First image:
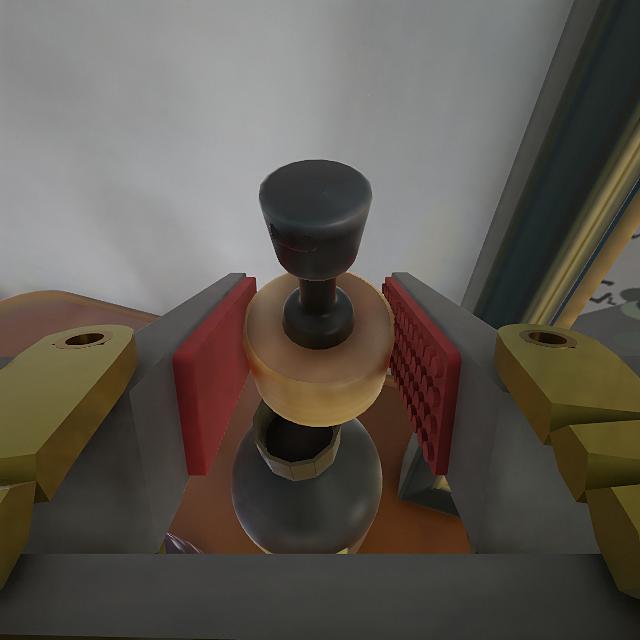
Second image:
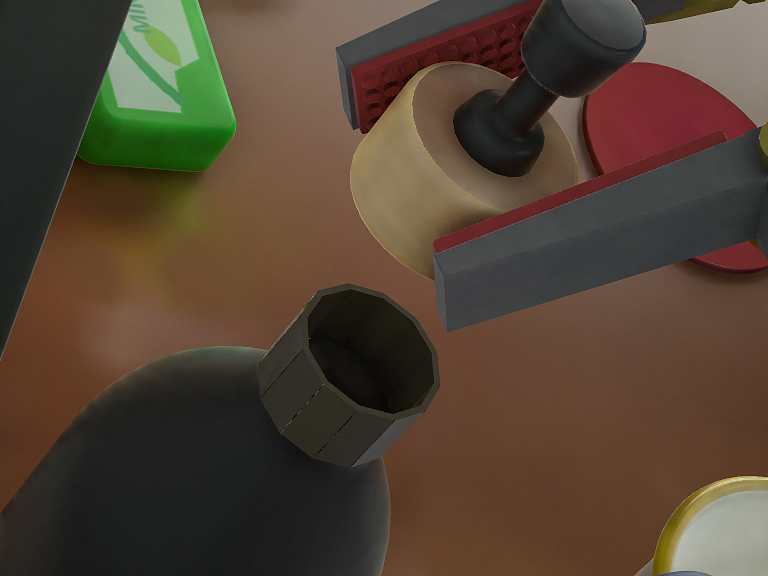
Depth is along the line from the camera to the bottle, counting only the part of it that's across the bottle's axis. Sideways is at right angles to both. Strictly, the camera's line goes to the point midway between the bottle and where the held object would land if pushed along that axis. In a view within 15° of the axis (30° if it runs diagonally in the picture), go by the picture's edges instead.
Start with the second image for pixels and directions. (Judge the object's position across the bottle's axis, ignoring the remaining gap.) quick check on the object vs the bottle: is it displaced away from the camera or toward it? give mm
away from the camera, 3 mm
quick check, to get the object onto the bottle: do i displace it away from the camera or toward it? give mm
toward the camera, 3 mm
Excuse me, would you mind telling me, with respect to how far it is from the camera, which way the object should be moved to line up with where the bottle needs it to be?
Nearer the camera
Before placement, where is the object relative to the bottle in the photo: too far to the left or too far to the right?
It's too far to the left.
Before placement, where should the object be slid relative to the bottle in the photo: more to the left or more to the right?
It should be slid more to the right.
